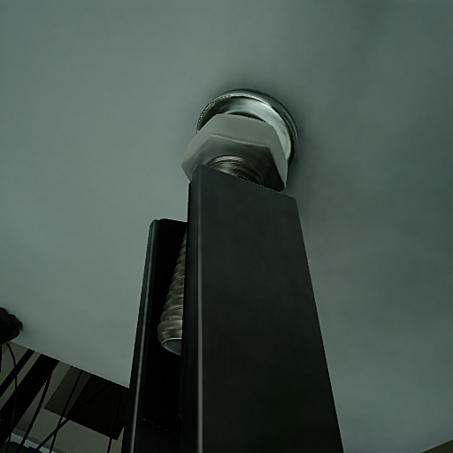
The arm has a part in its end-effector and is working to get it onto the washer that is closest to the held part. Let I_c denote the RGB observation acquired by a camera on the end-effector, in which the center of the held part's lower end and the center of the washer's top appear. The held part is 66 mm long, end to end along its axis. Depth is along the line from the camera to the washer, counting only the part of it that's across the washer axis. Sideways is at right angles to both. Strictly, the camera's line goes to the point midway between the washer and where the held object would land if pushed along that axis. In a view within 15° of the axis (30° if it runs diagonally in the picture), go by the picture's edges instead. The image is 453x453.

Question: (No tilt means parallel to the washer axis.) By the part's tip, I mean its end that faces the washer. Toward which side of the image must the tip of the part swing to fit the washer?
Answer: Right

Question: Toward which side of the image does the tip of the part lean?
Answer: Left

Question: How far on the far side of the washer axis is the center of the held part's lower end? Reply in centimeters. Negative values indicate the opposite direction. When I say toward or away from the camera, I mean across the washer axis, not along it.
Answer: -0.24

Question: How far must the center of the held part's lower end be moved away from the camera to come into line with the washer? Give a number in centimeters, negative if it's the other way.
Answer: 0.24

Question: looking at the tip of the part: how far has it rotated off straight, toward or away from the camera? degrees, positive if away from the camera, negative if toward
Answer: -4°

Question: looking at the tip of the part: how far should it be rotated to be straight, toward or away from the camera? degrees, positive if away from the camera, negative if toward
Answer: +4°

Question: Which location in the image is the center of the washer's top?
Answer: [243, 144]

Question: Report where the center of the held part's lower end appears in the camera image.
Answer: [238, 152]

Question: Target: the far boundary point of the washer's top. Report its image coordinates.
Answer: [224, 178]

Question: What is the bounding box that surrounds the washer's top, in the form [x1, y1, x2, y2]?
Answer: [195, 93, 295, 185]

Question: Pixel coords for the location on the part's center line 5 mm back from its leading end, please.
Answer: [236, 163]

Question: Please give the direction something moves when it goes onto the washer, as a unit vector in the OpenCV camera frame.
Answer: [0.32, -0.68, 0.66]

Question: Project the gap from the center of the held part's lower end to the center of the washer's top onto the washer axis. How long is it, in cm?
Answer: 0.88 cm

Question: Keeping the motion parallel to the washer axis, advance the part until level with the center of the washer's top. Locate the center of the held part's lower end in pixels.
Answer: [246, 139]
